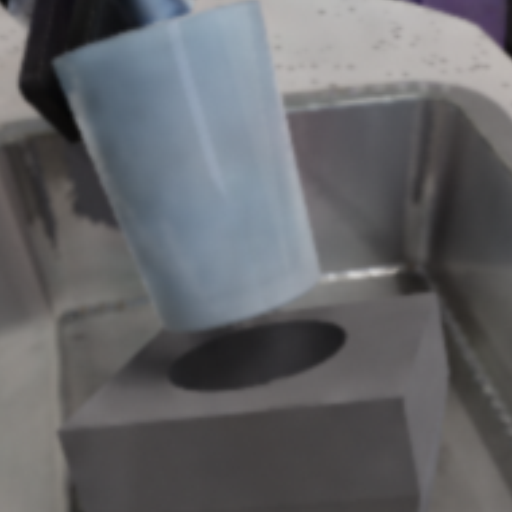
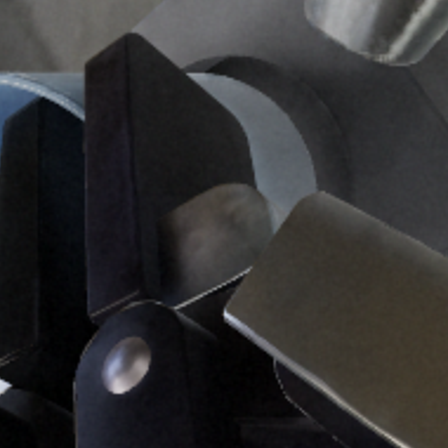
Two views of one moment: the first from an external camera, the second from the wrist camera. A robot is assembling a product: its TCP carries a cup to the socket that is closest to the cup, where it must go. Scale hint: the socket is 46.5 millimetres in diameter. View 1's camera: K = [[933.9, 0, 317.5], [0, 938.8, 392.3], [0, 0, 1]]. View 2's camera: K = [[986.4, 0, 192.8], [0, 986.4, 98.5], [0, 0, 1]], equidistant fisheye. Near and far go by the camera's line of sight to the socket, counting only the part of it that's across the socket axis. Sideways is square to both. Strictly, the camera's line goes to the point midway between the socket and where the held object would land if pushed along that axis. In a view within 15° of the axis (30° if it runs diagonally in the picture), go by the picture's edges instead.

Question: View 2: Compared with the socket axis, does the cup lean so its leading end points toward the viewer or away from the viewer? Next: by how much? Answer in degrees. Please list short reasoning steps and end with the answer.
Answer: Leading end at (204, 191)
10 mm back along its center line: (181, 201)
If it were straight, that would be at (177, 202)
The difference has a component of 4.1 px toward the viewer
At about 5.16 px/mm, that's 4.1 / 5.16 = 0.8 mm
Its back end leans asin(0.8 / 10) = 5° that way, so its leading end points away from the viewer
Answer: 5 degrees away
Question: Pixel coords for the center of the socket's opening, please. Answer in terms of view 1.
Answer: (256, 353)
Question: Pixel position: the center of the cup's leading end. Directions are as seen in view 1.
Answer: (241, 301)
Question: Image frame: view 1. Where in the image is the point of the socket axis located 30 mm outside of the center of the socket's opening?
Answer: (228, 238)
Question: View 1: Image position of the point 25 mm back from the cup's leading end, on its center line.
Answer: (210, 203)
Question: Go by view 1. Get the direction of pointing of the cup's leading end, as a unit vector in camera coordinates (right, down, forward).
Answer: [0.27, 0.90, 0.33]
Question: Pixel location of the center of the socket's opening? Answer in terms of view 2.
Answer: (234, 178)
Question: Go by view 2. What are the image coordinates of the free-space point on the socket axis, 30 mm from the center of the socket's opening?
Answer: (156, 211)
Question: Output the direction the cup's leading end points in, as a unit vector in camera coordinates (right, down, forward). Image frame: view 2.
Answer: [0.40, -0.08, 0.92]
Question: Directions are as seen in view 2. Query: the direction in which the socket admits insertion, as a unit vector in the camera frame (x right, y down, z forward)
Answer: [0.46, -0.11, 0.88]
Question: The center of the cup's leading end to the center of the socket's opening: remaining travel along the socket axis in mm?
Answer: 13.9 mm
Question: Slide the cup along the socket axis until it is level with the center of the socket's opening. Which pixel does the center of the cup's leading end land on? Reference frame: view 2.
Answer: (238, 177)
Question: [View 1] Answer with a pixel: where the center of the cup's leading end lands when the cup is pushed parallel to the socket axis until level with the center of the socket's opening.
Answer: (254, 353)
